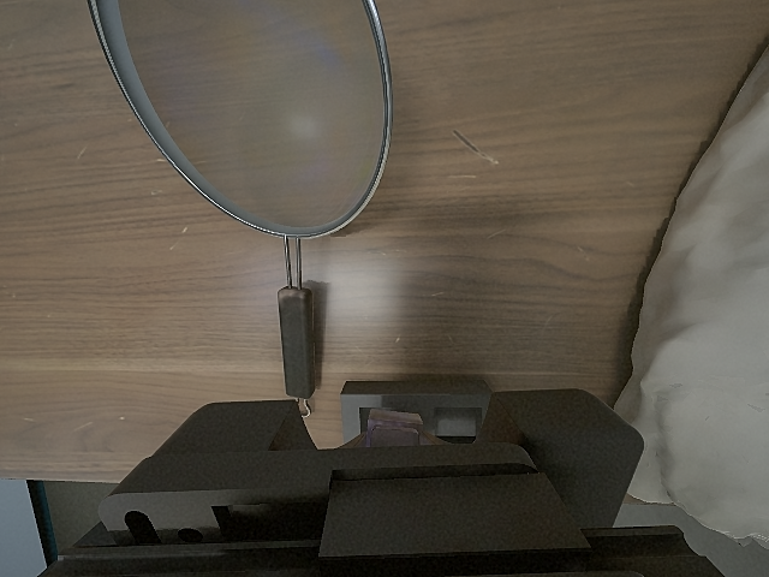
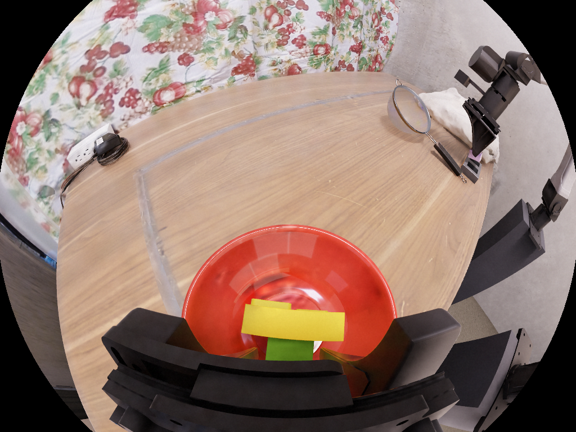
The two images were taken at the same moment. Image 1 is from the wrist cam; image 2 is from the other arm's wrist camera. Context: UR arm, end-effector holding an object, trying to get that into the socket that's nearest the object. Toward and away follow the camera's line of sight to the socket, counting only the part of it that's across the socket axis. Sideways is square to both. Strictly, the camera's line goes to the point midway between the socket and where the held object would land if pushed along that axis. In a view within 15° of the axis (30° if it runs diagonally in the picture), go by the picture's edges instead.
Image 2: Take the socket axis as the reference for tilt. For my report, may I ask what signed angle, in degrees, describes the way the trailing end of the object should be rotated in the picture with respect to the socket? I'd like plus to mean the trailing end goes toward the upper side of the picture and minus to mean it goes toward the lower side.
-20°
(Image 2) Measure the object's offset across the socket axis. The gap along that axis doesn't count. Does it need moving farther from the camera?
No.
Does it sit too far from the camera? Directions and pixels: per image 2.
Yes.
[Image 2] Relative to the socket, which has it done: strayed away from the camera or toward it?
away
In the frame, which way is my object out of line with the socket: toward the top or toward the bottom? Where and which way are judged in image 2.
top
